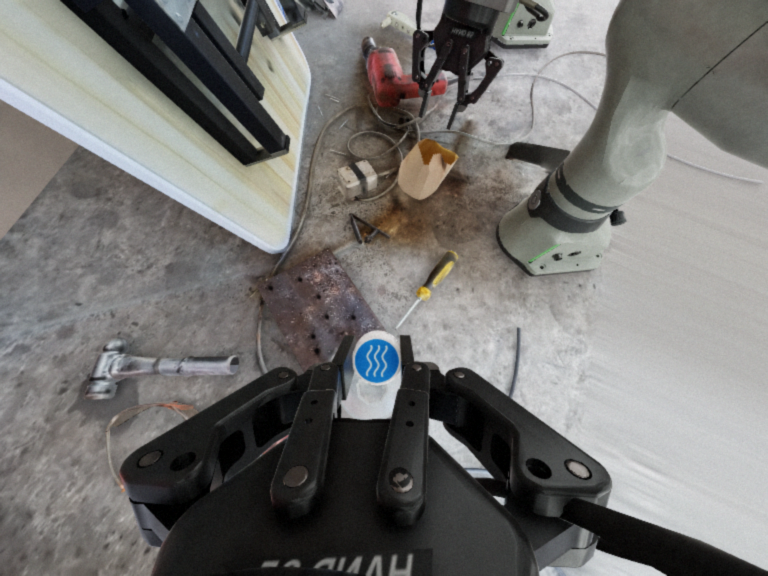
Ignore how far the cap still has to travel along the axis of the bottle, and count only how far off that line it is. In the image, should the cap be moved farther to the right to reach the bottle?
No

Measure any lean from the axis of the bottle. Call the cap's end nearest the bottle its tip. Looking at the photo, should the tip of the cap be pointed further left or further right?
It should be pointed further left.

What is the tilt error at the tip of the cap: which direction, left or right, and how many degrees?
Right, 5.2°

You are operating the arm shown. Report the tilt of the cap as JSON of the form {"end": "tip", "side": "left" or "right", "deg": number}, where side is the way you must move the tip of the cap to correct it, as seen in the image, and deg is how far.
{"end": "tip", "side": "left", "deg": 5.2}

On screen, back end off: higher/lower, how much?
Lower, 19.2°

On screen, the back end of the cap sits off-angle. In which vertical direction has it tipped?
Down

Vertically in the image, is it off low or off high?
High

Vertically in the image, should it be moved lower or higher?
Lower

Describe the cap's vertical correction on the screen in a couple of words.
Move it down
